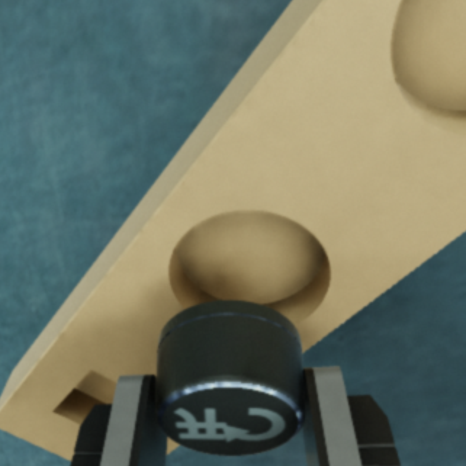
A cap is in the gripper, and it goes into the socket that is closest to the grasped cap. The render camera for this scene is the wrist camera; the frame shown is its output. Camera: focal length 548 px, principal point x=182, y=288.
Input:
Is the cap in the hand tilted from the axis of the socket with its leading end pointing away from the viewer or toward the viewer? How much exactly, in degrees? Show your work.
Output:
If it were straight, the cap would be seen about 46° from end-on
It's seen about 53° from end-on
Its back end leans 53 - 46 = 7° away from the viewer, so its leading end points toward the viewer
Answer: 7° toward
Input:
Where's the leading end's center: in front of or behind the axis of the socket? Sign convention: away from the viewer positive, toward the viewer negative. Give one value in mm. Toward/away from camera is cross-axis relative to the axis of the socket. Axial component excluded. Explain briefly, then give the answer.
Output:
Leading end at x=228, y=345, socket at x=247, y=278
Gap along the axis ≈ 14.2 mm
Pushed straight in, it lands at x=232, y=302
Its miss has a component of 24.7 px away from the viewer
Scale that way ≈ 3.28 px/mm
Offset = 24.7 / 3.28 = 7.5 mm
Answer: 7.5
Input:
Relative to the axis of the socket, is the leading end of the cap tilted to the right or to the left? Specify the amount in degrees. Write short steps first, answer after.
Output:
Leading end at x=228, y=345
10 mm back along its center line: x=229, y=384
If it were straight, that would be at x=226, y=381
The difference has a component of 3.5 px to the right
At about 4.93 px/mm, that's 3.5 / 4.93 = 0.7 mm
Its back end leans asin(0.7 / 10) = 4° that way, so its leading end points to the left
Answer: 4° left
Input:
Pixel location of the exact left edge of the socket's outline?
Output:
x=168, y=273
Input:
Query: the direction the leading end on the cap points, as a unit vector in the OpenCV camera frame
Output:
[0.05, -0.73, 0.68]
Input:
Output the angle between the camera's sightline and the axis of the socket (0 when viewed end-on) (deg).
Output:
39
